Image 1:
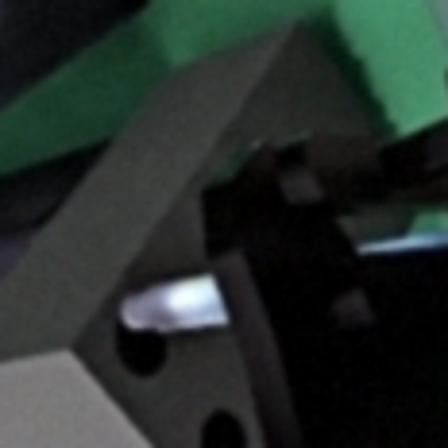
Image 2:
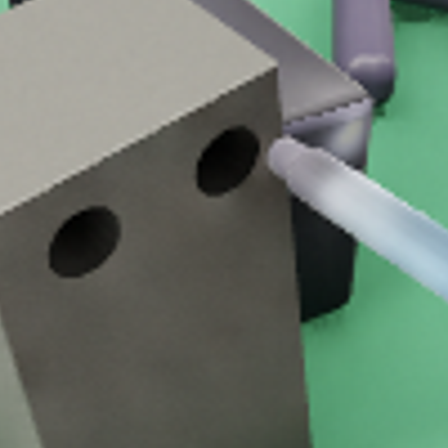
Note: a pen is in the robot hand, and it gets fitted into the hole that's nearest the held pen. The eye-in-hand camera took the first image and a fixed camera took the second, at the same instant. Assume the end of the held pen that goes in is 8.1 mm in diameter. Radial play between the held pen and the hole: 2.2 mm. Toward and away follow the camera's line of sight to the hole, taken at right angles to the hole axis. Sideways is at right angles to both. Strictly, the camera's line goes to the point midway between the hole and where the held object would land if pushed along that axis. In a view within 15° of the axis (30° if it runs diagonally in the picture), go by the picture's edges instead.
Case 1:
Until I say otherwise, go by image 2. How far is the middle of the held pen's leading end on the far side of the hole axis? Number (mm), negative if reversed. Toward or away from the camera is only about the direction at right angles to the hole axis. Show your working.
Image 2: leading end at [281, 153], hole at [227, 161]
Image 1: leading end at [134, 311], hole at [141, 343]
Let g be the gap along the axis, d the offset away from image 2's camera, and s the offset downward in image 2
s ≈ -6.2 mm
In image 2 it looks 5.6 mm out along the axis: 0.77 g + 0.64 d + 0.01 s = 5.6
In image 1 it looks -5.7 mm across the axis (down is positive): -0.92 d + 0.39 s = -5.7
Solving: g = 4.4 mm, d = 3.6 mm
So: 3.6

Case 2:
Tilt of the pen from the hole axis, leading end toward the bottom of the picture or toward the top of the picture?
Down

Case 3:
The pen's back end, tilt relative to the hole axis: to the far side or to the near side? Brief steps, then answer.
If it were straight, the pen would be seen about 52° from end-on
It's seen about 47° from end-on
Its back end leans 52 - 47 = 5° to the near side, so its leading end points to the far side
So: Near side
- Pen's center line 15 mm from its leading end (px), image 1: [191, 302]
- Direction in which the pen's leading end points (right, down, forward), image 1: [-0.62, 0.32, 0.71]
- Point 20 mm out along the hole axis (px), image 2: [308, 228]
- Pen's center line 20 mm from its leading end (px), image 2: [365, 210]
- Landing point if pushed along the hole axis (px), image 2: [264, 140]
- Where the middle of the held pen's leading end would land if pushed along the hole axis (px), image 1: [117, 315]

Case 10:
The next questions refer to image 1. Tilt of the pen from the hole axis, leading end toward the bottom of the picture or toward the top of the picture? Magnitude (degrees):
3° up

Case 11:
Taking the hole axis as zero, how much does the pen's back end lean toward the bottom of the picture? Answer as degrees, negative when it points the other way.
3

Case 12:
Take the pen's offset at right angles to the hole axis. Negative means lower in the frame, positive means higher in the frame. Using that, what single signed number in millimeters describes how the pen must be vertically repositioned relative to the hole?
-5.8 mm

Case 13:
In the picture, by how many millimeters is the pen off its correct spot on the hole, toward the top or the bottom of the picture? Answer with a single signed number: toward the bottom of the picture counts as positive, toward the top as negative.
-5.8 mm
